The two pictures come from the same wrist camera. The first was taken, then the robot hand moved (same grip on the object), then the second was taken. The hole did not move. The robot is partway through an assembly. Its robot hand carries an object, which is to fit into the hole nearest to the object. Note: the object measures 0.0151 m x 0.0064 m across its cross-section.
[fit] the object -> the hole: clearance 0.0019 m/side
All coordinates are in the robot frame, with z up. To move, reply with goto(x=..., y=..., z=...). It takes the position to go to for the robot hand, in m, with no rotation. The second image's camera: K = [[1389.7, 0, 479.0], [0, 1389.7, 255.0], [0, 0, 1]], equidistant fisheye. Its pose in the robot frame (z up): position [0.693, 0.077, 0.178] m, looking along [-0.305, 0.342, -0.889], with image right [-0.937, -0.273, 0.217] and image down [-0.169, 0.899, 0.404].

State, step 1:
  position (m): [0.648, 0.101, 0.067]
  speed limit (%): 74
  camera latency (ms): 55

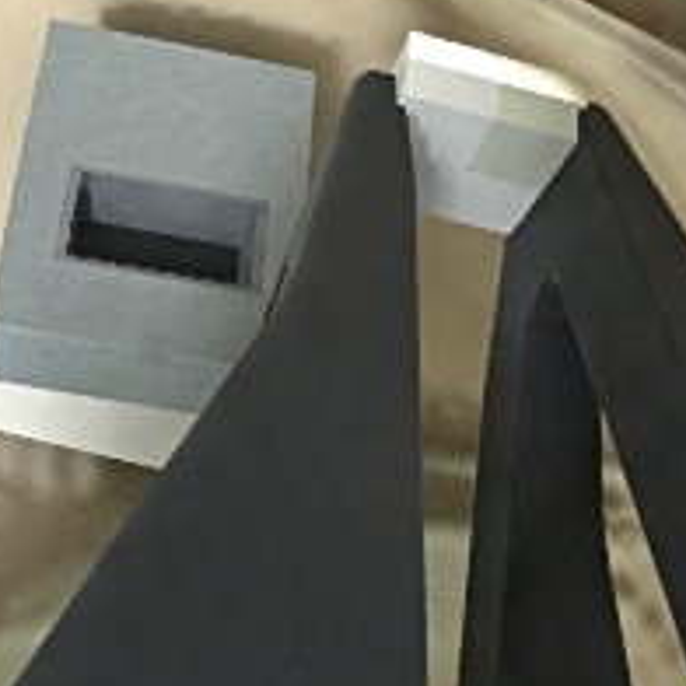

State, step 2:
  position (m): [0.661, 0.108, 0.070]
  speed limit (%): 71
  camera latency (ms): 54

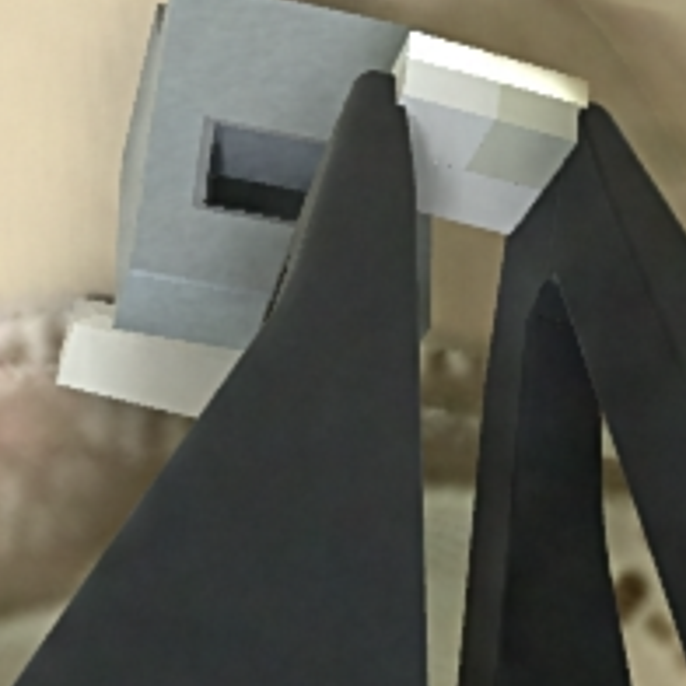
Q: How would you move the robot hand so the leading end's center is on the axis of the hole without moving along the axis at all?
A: goto(x=0.669, y=0.100, z=0.059)
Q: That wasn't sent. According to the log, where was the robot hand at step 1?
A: [0.648, 0.101, 0.067]
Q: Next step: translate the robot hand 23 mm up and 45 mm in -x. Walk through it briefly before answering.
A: Now at [0.661, 0.108, 0.070]
Move by [-0.045, 0.000, 0.023]
x: 0.661 - 0.045 = 0.616
y: 0.108 + 0.000 = 0.108
z: 0.070 + 0.023 = 0.093
Answer: goto(x=0.616, y=0.108, z=0.093)
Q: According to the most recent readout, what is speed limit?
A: 71%
